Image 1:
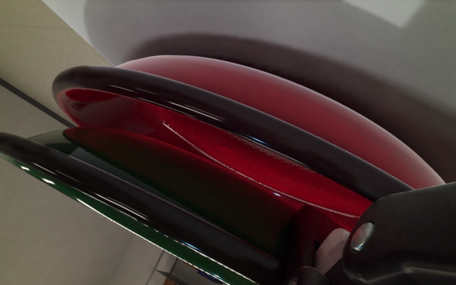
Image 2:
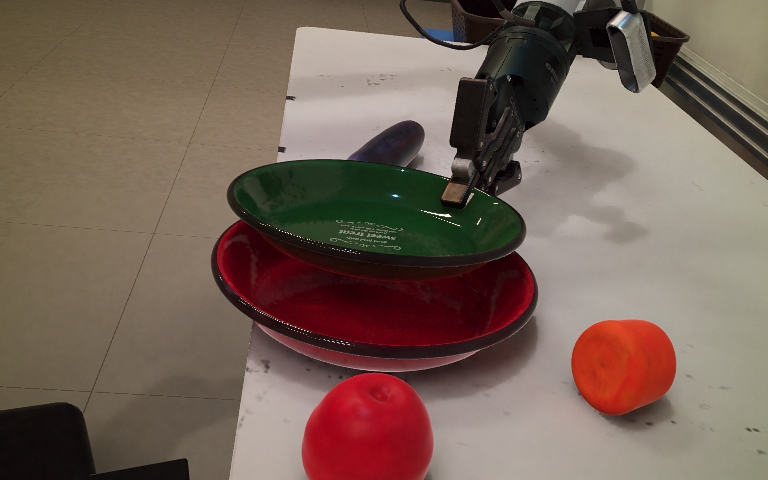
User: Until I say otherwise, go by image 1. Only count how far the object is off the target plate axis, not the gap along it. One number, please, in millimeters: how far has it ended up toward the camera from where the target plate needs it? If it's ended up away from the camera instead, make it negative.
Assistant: +12.3 mm
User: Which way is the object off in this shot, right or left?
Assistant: It's off to the left.
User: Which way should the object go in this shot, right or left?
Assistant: It should go right.
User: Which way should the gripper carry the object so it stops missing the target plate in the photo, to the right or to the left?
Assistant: It should carry it to the right.
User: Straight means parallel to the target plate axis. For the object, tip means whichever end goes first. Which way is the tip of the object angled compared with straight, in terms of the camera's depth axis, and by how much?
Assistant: Away from the camera, 5°
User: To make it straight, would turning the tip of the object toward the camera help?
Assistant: Yes
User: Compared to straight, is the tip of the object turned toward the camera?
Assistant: No
